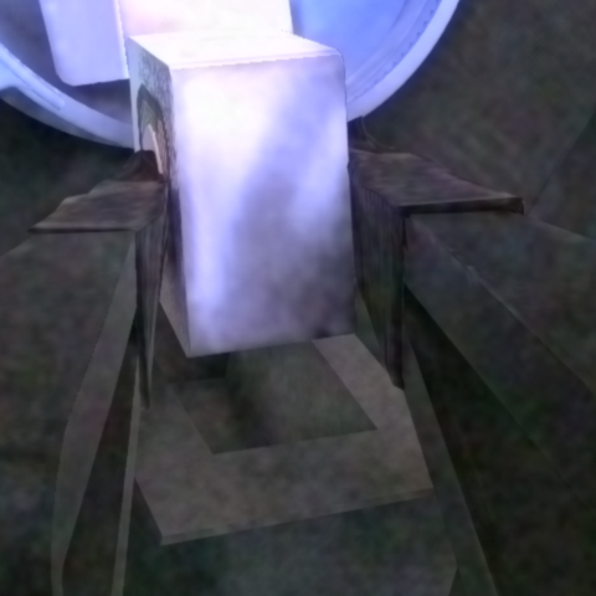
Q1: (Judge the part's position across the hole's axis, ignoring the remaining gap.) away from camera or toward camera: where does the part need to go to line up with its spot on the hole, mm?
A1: toward camera, 1.7 mm
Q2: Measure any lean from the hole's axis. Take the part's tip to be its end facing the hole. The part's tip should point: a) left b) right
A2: a
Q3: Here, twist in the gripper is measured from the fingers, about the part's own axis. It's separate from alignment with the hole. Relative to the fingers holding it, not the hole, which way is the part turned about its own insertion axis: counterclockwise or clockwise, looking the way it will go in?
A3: Counterclockwise
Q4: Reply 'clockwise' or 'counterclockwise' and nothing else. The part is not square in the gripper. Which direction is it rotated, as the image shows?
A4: counterclockwise
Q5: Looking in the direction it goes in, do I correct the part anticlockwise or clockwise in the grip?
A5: clockwise
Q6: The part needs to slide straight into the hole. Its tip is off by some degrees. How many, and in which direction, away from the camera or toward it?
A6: 10 degrees, toward the camera.
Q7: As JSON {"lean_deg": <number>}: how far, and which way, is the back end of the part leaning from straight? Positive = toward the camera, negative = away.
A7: {"lean_deg": -10}
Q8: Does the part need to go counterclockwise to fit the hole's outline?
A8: Yes
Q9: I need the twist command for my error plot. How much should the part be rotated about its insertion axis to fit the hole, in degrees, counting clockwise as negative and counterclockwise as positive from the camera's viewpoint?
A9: 12°
